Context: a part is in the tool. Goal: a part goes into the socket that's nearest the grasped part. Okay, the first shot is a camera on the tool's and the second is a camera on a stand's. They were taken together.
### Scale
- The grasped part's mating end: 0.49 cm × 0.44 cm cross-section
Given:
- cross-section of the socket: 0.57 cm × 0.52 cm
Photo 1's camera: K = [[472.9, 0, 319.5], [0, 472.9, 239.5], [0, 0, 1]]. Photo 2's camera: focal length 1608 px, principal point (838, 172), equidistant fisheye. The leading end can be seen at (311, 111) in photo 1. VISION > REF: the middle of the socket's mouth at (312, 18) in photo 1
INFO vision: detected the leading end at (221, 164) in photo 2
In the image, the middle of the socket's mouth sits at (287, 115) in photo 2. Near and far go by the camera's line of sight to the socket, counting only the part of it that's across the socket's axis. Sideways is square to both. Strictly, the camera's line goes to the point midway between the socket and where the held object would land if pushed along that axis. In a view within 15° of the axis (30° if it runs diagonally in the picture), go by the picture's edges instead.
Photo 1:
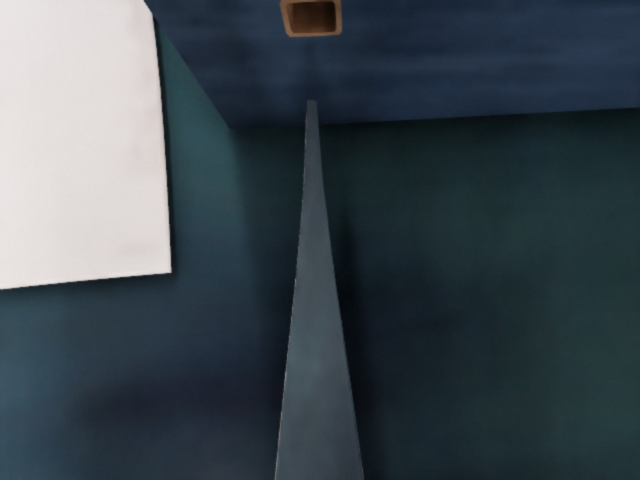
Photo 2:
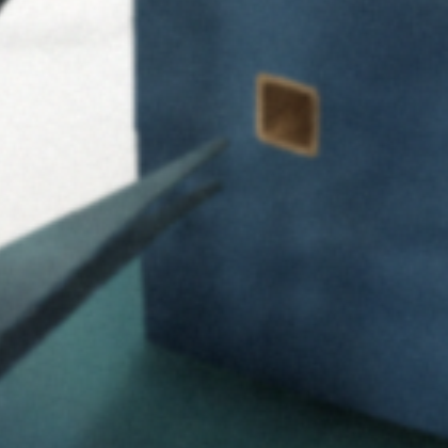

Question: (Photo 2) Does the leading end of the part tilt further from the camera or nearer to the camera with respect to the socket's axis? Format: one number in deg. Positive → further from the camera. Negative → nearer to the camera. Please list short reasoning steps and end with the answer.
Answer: If it were straight, the part would be seen about 41° from end-on
It's seen about 37° from end-on
Its back end leans 41 - 37 = 4° nearer to the camera, so its leading end points further from the camera
=> 4

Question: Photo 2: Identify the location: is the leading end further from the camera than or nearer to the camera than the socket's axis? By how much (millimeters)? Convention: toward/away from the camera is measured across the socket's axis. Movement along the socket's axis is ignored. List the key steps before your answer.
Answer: Photo 2: leading end at (221, 164), socket at (287, 115)
Photo 1: leading end at (311, 111), socket at (312, 18)
Let g be the gap along the axis, d the offset away from photo 2's camera, and s the offset downward in photo 2
s ≈ -0.2 mm
In photo 2 it looks 7.0 mm out along the axis: 0.62 g + 0.79 d = 7.0
In photo 1 it looks -0.4 mm across the axis (right is positive): -0.66 d + 0.75 s = -0.4
Solving: g = 10.8 mm, d = 0.4 mm
=> 0.4 mm further

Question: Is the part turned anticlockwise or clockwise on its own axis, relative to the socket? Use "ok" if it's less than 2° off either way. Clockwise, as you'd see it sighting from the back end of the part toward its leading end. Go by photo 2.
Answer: clockwise

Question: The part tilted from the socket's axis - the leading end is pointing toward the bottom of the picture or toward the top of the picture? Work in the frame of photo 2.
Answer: down
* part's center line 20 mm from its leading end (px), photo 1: (314, 298)
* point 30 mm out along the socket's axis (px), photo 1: (320, 292)
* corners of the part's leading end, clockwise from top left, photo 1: (306, 99), (317, 99), (315, 122), (305, 122)
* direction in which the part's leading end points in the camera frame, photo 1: [-0.02, -0.97, 0.24]
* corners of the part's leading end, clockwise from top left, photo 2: (220, 136), (231, 140), (223, 191), (212, 187)
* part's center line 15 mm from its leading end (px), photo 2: (122, 226)
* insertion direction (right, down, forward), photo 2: [0.20, -0.41, 0.89]
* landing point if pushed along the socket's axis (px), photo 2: (283, 115)
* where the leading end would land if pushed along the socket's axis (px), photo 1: (308, 19)
